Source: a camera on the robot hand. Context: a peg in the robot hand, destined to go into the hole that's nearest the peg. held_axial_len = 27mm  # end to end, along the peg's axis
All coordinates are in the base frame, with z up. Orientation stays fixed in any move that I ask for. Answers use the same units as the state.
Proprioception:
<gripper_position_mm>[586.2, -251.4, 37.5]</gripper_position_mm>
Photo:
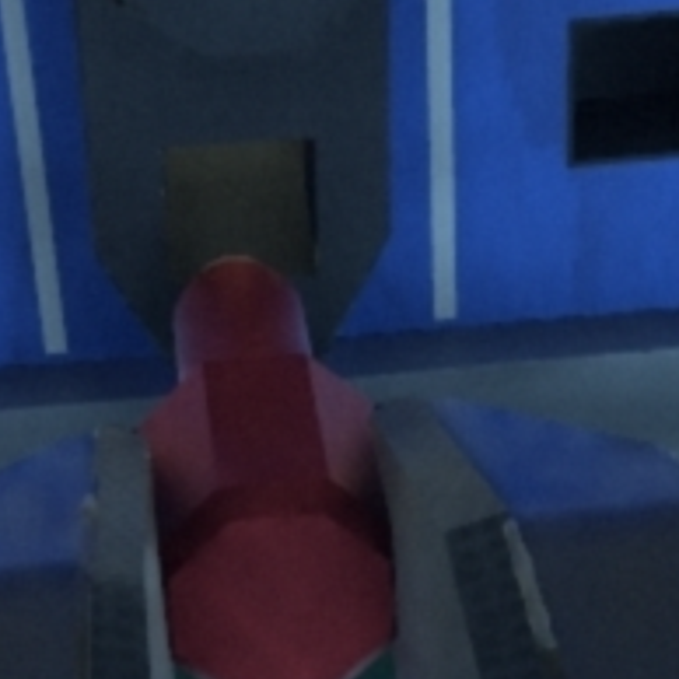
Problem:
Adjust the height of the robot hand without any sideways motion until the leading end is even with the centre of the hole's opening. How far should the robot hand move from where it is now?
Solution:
[0.0, 0.0, -1.2]
